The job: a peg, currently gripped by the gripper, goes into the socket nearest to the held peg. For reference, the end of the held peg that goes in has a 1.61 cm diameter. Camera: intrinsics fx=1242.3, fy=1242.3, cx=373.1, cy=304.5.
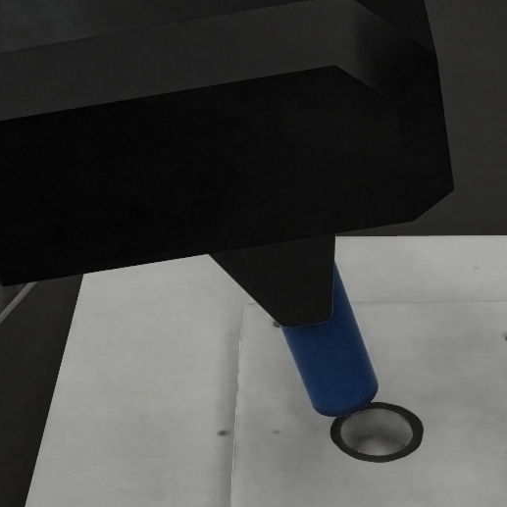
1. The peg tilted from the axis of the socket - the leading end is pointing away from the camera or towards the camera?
Away
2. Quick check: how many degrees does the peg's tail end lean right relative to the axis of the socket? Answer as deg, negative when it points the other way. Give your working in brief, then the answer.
Leading end at (345, 394)
20 mm back along its center line: (320, 327)
If it were straight, that would be at (346, 322)
The difference has a component of 25.8 px left
At about 4.55 px/mm, that's 25.8 / 4.55 = 5.7 mm
Its tail end leans asin(5.7 / 20) = 17° that way, so its leading end points right
Answer: -17
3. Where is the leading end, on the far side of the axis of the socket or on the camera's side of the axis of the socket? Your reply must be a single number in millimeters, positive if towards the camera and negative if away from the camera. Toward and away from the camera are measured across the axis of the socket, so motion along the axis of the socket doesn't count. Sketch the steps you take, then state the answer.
Leading end at (345, 394), socket at (376, 431)
Gap along the axis ≈ 13.0 mm
Pushed straight in, it lands at (344, 437)
Its miss has a component of 6.8 px towards the camera
Scale that way ≈ 2.76 px/mm
Offset = 6.8 / 2.76 = 2.5 mm
Answer: 2.5
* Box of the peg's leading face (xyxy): [311, 370, 379, 418]
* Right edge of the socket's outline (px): (413, 432)
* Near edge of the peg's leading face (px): (344, 417)
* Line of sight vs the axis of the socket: 50 deg
